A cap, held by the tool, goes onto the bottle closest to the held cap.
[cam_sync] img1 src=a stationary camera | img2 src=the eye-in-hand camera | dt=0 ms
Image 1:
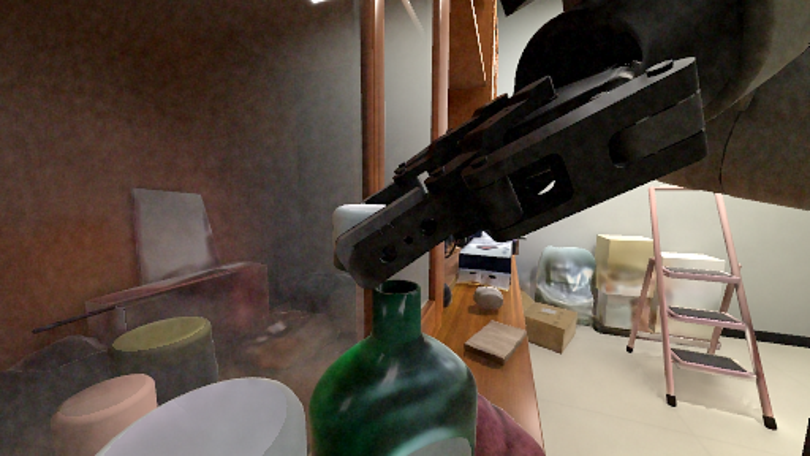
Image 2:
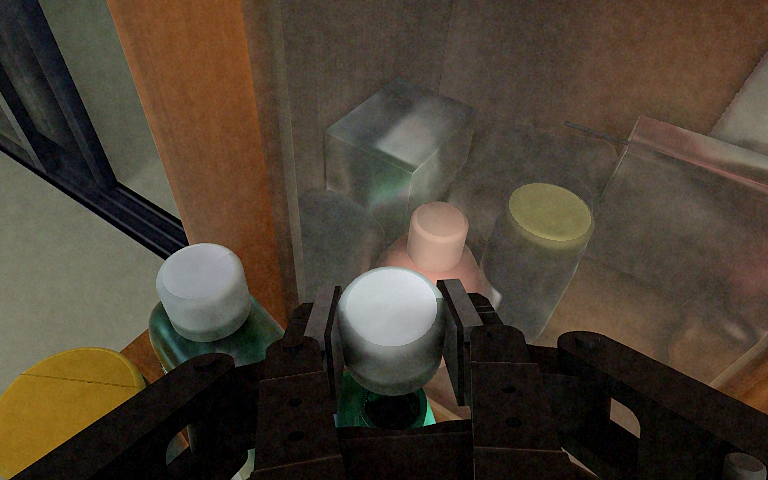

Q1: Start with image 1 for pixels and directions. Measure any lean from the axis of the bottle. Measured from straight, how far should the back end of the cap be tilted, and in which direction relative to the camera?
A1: 4.6°, away from the camera
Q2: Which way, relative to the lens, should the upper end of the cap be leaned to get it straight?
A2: Away from the lens
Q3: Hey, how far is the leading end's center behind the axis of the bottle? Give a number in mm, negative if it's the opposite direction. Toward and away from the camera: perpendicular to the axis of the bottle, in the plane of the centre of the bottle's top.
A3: -3
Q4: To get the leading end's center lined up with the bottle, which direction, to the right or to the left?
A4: Right
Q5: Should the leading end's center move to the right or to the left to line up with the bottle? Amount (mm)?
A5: 12 mm right
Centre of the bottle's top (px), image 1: [396, 286]
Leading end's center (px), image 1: [369, 261]
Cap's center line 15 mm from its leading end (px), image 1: [370, 228]
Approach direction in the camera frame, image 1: [0.00, 0.99, 0.12]
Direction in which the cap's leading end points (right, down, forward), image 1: [-0.05, 0.98, 0.19]
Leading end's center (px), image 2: [392, 348]
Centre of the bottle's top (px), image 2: [392, 402]
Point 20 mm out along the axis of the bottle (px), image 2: [397, 372]
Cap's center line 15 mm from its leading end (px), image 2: [392, 322]
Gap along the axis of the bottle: 12 mm
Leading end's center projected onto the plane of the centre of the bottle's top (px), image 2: [389, 367]
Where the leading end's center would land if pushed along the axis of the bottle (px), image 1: [370, 289]
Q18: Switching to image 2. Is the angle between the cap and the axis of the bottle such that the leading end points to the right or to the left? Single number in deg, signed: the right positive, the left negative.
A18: 4.6
